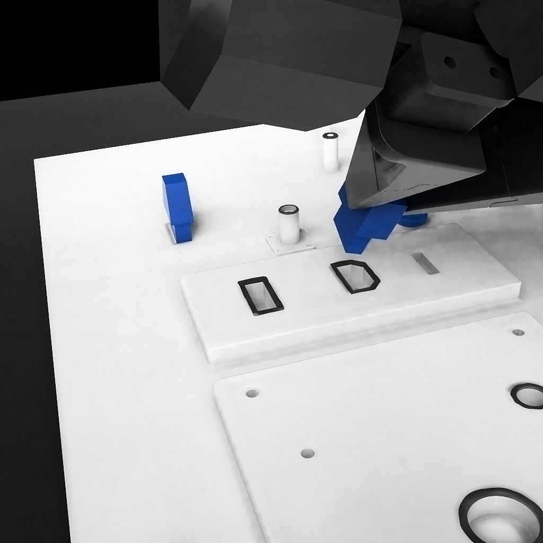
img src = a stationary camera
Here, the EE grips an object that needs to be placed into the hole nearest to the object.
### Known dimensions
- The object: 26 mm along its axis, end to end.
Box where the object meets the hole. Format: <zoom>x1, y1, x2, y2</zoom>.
<zoom>270, 140, 460, 330</zoom>
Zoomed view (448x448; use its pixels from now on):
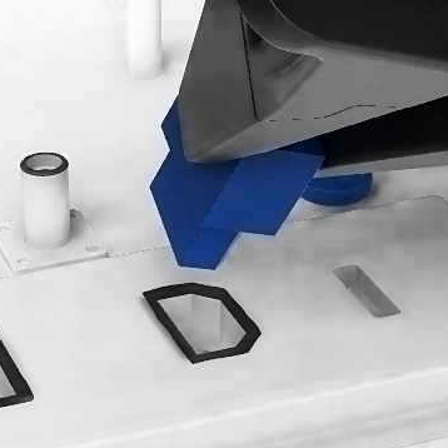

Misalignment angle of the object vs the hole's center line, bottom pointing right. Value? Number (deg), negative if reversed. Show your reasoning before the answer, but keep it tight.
Bottom at [187, 228]
10 mm back along its center line: [216, 180]
If it were straight, that would be at [188, 167]
The difference has a component of 28.7 px right
At about 6.97 px/mm, that's 28.7 / 6.97 = 4.1 mm
Its back end leans asin(4.1 / 10) = 24° that way, so its bottom points left
=> -24

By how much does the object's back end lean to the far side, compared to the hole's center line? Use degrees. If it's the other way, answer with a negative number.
-11

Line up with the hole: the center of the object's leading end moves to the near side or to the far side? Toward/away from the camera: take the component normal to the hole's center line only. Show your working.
Bottom at [187, 228], hole at [204, 318]
Gap along the axis ≈ 21.0 mm
Pushed straight in, it lands at [187, 348]
Its miss has a component of 29.4 px to the near side
Scale that way ≈ 3.44 px/mm
Offset = 29.4 / 3.44 = 8.5 mm
=> far side

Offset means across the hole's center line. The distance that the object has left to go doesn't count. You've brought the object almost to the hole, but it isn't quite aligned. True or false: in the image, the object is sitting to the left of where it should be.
True

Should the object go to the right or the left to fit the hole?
It should go to the right.
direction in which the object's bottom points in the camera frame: [-0.35, 0.66, 0.66]
